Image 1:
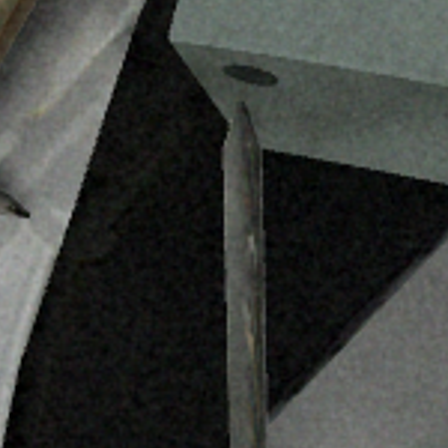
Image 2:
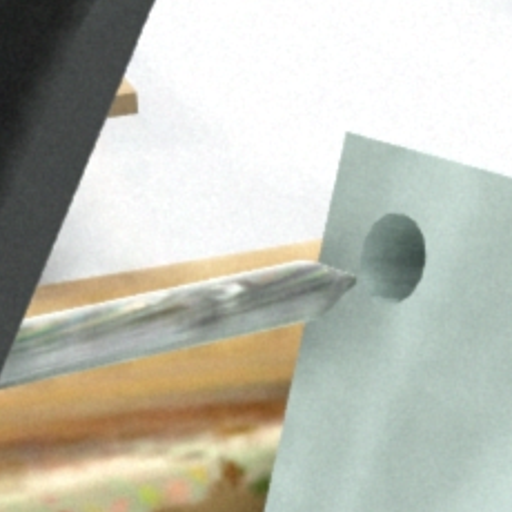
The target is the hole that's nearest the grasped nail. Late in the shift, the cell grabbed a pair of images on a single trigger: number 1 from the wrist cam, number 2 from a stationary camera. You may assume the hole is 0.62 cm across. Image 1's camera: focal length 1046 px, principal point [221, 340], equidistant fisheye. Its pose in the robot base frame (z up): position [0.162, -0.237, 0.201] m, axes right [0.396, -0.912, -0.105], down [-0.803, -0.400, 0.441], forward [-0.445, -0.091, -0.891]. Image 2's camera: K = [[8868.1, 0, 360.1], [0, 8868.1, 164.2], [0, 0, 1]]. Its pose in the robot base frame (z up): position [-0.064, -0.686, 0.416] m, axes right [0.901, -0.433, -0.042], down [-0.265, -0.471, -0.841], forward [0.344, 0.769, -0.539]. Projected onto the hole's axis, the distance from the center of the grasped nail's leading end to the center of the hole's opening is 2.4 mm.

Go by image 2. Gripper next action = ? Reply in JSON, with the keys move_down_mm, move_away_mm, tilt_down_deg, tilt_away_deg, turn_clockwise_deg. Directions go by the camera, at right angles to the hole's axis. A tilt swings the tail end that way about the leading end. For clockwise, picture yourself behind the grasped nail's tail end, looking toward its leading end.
{"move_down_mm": -1.8, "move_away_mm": -1.1, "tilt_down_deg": -12, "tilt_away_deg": 12, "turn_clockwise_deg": 0}
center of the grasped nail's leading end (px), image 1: [241, 101]
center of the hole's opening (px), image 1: [250, 75]
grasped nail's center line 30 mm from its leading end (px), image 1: [247, 385]
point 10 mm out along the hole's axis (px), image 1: [228, 165]
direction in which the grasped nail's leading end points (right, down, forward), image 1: [-0.02, -1.00, -0.08]
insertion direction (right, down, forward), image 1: [0.23, -0.97, 0.04]
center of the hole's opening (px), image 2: [393, 258]
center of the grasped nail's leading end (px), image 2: [352, 280]
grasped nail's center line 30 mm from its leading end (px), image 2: [78, 339]
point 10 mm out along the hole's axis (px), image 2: [284, 243]
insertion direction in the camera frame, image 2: [0.71, 0.11, 0.69]
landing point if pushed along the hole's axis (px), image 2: [378, 284]
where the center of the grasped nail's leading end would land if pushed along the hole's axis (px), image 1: [246, 80]
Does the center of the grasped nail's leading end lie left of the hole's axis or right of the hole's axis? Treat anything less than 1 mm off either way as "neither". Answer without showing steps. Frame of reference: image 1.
neither
